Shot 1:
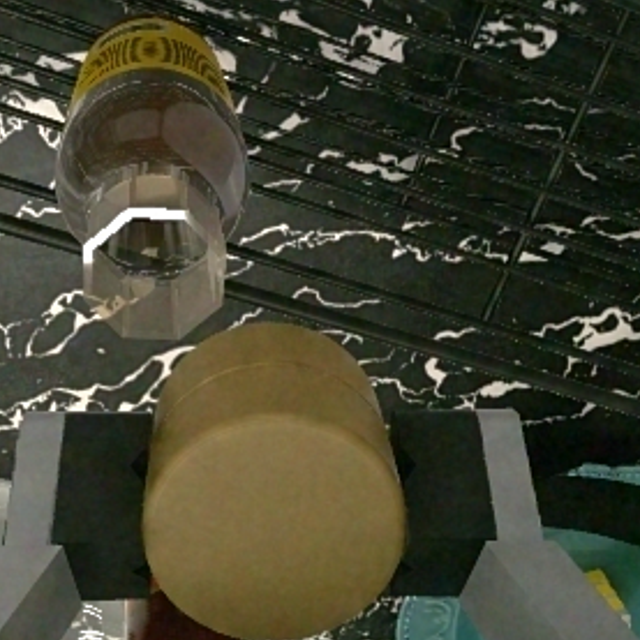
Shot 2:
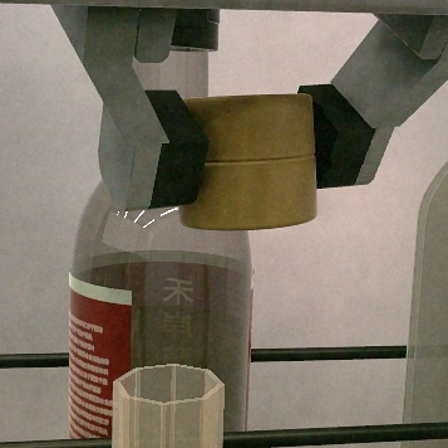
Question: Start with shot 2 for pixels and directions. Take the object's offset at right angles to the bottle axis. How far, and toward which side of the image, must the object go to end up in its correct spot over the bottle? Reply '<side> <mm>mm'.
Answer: left 15.9mm
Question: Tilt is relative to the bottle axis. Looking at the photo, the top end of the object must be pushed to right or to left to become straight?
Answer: right
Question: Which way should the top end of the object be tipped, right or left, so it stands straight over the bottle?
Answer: It should be tipped right.
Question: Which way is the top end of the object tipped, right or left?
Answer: It's tipped left.
